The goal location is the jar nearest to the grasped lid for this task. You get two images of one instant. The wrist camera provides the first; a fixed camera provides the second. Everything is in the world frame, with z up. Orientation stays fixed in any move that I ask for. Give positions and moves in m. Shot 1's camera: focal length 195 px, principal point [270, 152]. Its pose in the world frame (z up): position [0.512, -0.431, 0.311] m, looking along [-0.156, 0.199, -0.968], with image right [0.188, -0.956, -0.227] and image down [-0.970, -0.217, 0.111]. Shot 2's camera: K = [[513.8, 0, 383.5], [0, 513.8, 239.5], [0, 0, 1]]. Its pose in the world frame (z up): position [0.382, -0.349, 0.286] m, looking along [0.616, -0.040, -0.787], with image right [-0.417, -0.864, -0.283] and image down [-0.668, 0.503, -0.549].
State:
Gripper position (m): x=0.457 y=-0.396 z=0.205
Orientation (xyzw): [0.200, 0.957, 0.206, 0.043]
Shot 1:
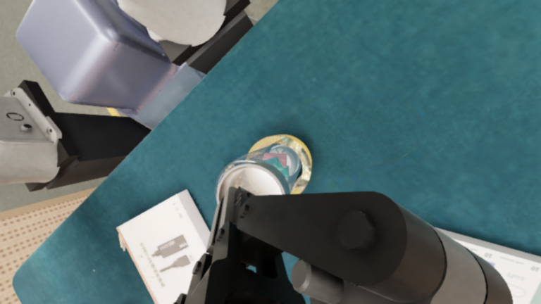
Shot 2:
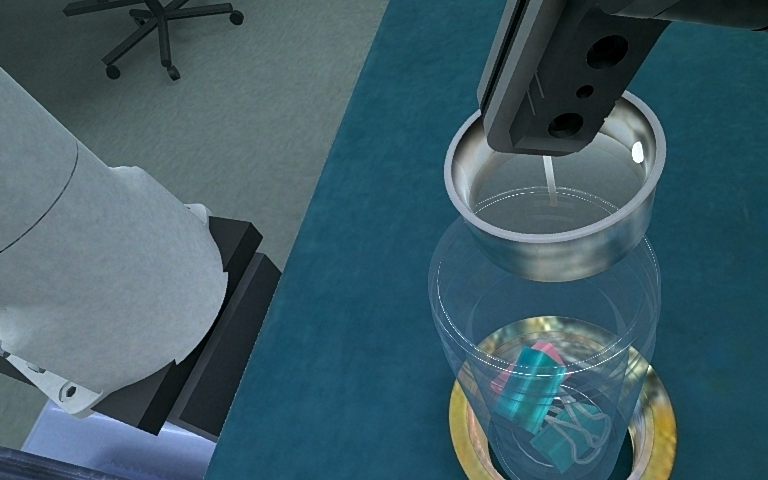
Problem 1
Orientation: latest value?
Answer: [0.200, 0.957, 0.206, 0.043]
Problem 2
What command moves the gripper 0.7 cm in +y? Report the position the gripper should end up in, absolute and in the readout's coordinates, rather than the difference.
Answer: x=0.457 y=-0.389 z=0.205
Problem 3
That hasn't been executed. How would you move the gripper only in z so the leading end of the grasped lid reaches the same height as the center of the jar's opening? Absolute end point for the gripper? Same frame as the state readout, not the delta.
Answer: x=0.457 y=-0.396 z=0.195
